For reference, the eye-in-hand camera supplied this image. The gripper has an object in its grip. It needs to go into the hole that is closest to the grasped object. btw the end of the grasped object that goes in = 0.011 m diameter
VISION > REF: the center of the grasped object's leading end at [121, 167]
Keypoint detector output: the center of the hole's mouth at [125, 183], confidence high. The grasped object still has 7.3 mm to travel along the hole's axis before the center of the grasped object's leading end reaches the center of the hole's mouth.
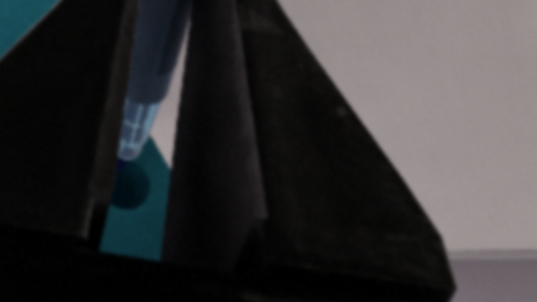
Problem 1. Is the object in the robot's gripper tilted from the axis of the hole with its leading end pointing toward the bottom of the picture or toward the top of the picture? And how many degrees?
15 degrees down
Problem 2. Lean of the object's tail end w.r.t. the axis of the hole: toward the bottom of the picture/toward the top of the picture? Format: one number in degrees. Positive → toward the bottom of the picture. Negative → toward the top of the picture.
-15
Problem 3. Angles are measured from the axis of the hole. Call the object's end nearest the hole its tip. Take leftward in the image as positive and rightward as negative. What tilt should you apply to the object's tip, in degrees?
4°
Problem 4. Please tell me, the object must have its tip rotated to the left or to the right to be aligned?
To the left.
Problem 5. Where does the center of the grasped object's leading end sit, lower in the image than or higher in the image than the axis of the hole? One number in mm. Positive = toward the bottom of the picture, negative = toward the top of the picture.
-0.9
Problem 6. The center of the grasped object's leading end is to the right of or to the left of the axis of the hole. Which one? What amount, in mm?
2.6 mm left
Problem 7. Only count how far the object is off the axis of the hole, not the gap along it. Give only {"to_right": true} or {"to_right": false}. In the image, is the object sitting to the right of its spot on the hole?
{"to_right": false}
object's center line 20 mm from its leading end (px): [136, 106]
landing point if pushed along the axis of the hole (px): [113, 179]
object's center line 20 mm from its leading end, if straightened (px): [145, 130]
